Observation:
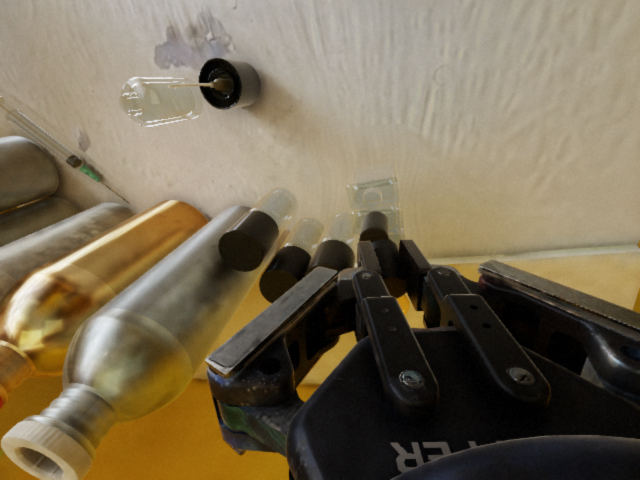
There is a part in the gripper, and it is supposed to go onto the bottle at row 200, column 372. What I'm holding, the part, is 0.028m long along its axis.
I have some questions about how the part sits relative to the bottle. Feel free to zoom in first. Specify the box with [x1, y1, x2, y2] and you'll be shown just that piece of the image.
[300, 170, 450, 320]
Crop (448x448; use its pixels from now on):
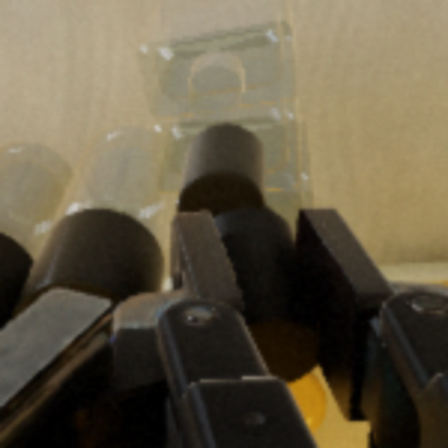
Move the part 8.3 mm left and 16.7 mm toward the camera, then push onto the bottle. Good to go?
No. Swing the part's rear end 12° left and 15° toward the camera, pivoting on its leading end. Then make that move, and guide it straight on.
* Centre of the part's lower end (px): (243, 244)
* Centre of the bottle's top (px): (215, 92)
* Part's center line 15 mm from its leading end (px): (256, 302)
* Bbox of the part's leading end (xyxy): [193, 207, 293, 278]
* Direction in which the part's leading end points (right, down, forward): [-0.01, -0.68, 0.74]
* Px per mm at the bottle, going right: 4.5
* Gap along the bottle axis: 38.1 mm
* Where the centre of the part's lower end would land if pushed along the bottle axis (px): (246, 163)
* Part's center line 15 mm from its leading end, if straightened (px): (241, 284)
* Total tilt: 19°
